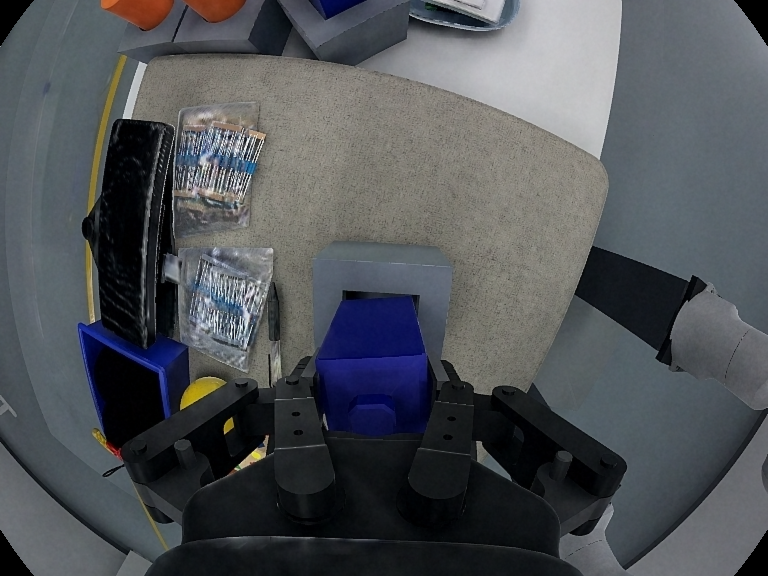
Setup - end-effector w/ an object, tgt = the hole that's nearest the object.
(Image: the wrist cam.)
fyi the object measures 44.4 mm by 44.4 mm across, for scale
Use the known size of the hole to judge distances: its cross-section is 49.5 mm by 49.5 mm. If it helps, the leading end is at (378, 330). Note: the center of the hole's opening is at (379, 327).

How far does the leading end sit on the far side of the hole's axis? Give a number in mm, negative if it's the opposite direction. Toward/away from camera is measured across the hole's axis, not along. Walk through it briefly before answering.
Leading end at (378, 330), hole at (379, 327)
Gap along the axis ≈ 5.7 mm
Pushed straight in, it lands at (379, 327)
Its miss has a component of 0.8 px nearer to the camera
Scale that way ≈ 1.38 px/mm
Offset = 0.8 / 1.38 = 0.6 mm
=> -0.6
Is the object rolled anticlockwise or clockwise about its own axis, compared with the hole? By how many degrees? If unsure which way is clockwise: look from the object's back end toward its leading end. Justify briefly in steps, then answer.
Across its leading end, its midline runs from (344, 332) to (413, 328)
Matched to the hole, that would run from (344, 328) to (413, 332)
So it's rolled about 7° anticlockwise
=> Anticlockwise, 7 degrees
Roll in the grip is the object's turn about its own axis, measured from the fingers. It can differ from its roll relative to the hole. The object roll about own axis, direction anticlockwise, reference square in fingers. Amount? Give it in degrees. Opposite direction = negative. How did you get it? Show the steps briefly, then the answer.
Across its leading end, its midline runs from (344, 332) to (413, 328)
Square in the fingers, that would run from (344, 329) to (413, 331)
So it's rolled about 6° anticlockwise
=> 6
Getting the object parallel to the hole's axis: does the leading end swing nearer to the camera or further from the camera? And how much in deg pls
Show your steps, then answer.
If it were straight, the object would be seen about 25° from end-on
It's seen about 23° from end-on
Its back end leans 25 - 23 = 2° nearer to the camera, so its leading end points further from the camera
=> Nearer, 2 degrees
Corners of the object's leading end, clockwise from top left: (340, 299), (411, 295), (414, 359), (348, 362)
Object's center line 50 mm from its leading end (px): (376, 370)
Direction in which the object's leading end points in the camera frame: [0.01, -0.26, 0.96]
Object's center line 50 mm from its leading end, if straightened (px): (374, 373)
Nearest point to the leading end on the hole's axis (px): (378, 331)
